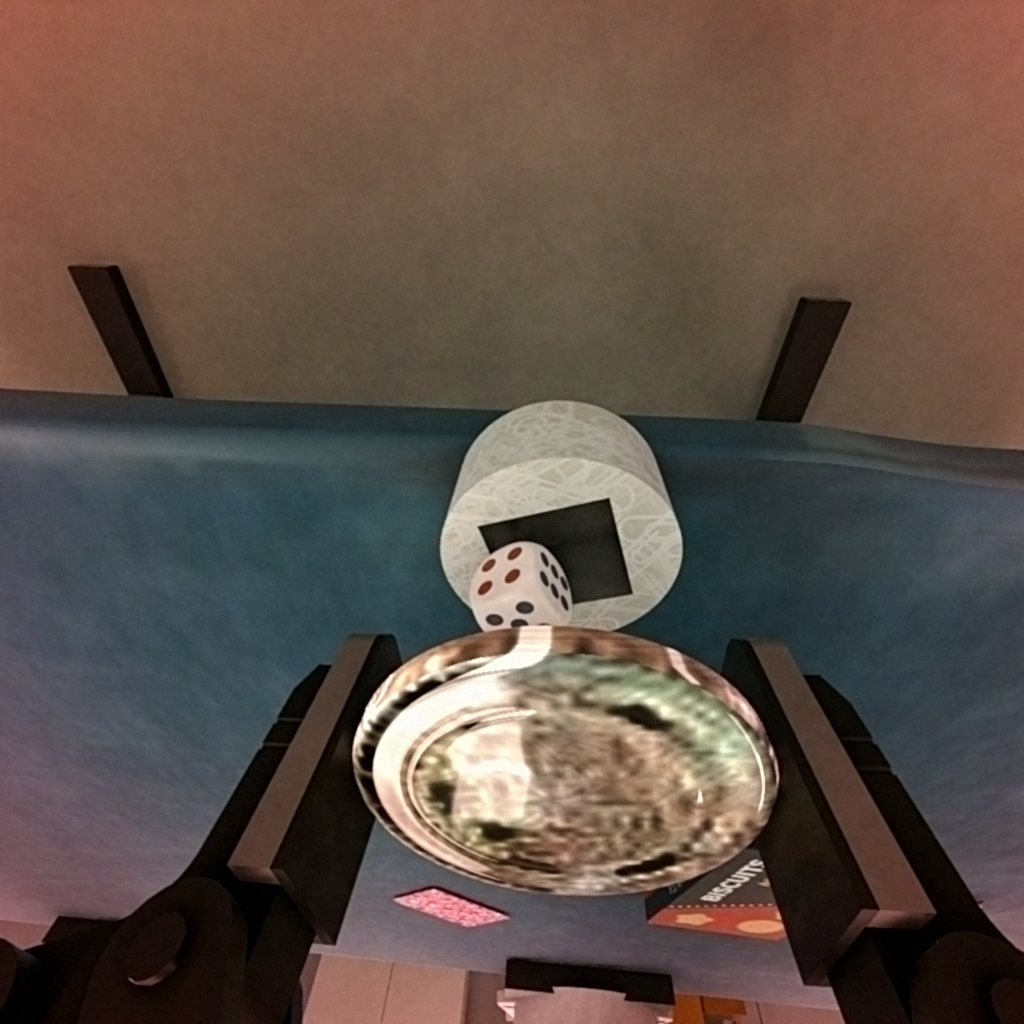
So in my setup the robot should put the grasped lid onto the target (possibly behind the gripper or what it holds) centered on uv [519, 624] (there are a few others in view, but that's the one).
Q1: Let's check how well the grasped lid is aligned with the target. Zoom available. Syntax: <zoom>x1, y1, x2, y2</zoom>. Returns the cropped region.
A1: <zoom>210, 420, 790, 1000</zoom>
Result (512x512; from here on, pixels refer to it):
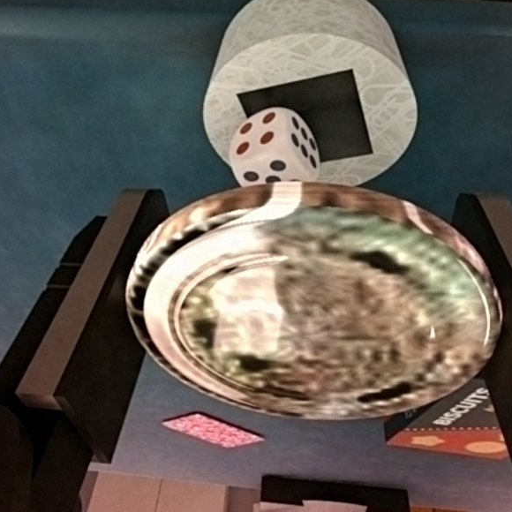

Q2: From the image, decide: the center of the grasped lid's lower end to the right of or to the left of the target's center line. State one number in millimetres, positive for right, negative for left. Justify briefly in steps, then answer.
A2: Leading end at x=305, y=312, target at x=273, y=180
Gap along the axis ≈ 32.4 mm
Pushed straight on, it lands at x=305, y=167
Its miss has a component of 31.5 px right
Scale that way ≈ 4.23 px/mm
Offset = 31.5 / 4.23 = 7.4 mm
Final answer: 7.4

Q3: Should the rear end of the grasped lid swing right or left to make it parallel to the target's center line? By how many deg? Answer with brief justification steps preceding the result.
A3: Leading end at x=305, y=312
10 mm back along its center line: x=305, y=378
If it were straight, that would be at x=306, y=382
The difference has a component of 0.8 px left
At about 6.73 px/mm, that's 0.8 / 6.73 = 0.1 mm
Its rear end leans asin(0.1 / 10) = 1° that way, so its leading end points right
Final answer: Right, 1 degree

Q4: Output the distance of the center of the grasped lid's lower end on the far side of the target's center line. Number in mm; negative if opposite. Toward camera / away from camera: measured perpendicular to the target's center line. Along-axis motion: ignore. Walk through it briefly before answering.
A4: Leading end at x=305, y=312, target at x=273, y=180
Gap along the axis ≈ 32.4 mm
Pushed straight on, it lands at x=305, y=167
Its miss has a component of 14.8 px to the near side
Scale that way ≈ 2.83 px/mm
Offset = 14.8 / 2.83 = 5.2 mm
Final answer: -5.2

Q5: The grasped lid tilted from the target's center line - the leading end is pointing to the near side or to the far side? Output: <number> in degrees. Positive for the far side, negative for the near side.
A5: 6
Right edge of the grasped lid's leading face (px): x=488, y=327
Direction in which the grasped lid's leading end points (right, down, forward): [0.08, -0.50, 0.86]
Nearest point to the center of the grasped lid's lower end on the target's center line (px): x=262, y=323
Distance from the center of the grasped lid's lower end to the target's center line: 9.1 mm
